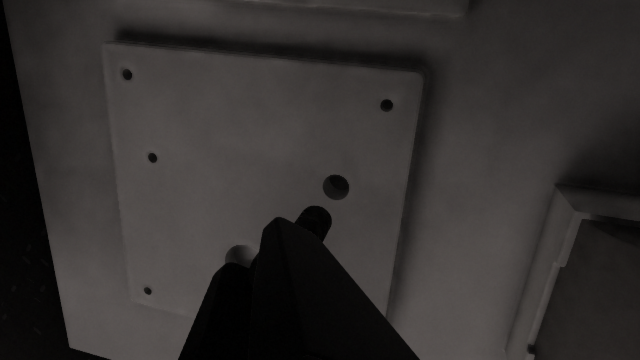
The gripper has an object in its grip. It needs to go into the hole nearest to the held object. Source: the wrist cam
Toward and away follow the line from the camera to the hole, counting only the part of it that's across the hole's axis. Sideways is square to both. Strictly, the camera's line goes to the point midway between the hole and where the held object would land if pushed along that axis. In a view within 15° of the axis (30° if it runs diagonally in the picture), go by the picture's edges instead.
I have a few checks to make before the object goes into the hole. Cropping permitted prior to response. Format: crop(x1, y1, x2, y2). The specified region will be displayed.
crop(260, 100, 400, 240)
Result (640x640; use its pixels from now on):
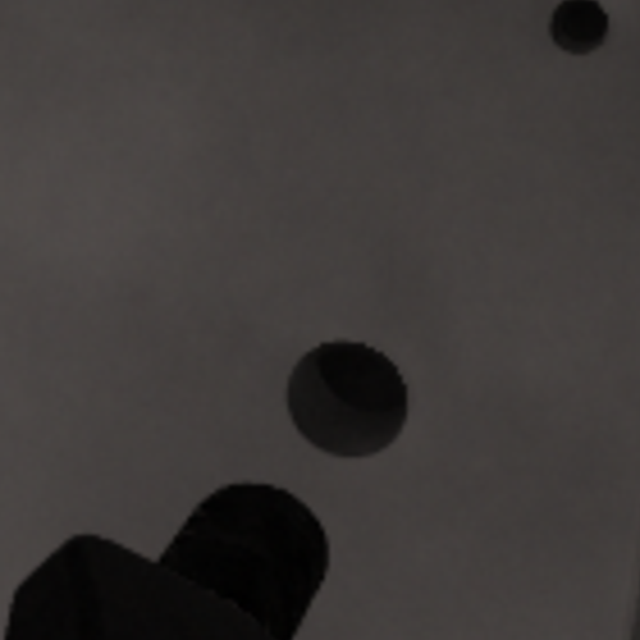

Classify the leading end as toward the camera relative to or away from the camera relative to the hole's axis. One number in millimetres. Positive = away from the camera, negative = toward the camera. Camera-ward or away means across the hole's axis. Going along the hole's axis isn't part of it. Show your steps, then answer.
Leading end at [258, 545], hole at [347, 399]
Gap along the axis ≈ 32.9 mm
Pushed straight in, it lands at [377, 352]
Its miss has a component of 56.0 px toward the camera
Scale that way ≈ 12.64 px/mm
Offset = 56.0 / 12.64 = 4.4 mm
So: -4.4
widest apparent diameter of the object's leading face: 146 px
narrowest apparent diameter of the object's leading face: 127 px
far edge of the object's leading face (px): [225, 599]
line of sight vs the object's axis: 29°
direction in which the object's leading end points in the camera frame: [0.25, -0.33, 0.91]
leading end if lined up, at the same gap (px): [221, 602]
